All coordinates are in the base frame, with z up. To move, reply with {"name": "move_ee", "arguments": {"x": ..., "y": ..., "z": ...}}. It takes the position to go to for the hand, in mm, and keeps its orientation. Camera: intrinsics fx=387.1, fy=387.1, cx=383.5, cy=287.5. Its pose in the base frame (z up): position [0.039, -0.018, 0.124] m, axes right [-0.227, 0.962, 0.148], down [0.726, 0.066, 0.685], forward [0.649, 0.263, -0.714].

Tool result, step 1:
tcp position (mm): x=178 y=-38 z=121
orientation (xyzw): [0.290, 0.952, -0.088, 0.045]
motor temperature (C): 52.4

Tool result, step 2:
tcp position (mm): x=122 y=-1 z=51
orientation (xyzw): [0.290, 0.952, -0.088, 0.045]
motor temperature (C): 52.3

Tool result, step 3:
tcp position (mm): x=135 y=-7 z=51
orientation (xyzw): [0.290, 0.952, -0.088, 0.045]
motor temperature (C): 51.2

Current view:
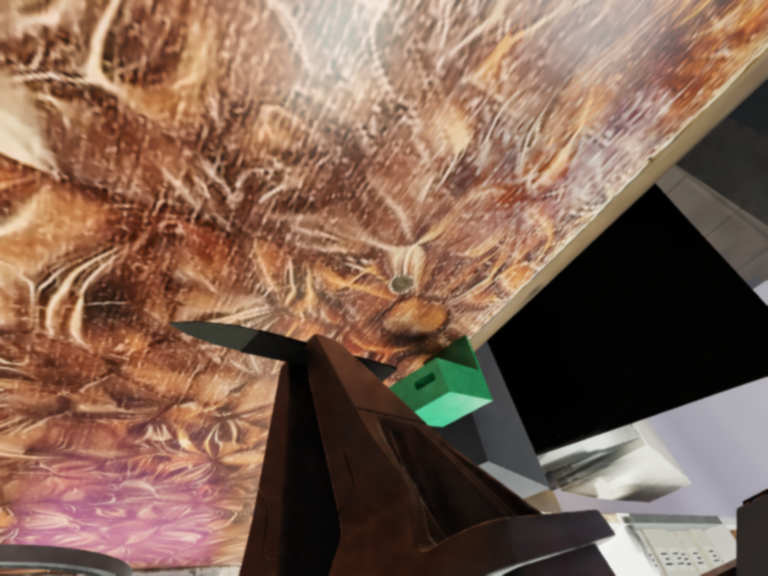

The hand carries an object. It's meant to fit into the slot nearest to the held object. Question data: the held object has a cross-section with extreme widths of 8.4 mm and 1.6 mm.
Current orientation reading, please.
[0.290, 0.952, -0.088, 0.045]

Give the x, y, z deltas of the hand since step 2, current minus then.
x=13 y=-6 z=0

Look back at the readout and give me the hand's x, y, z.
x=135 y=-7 z=51
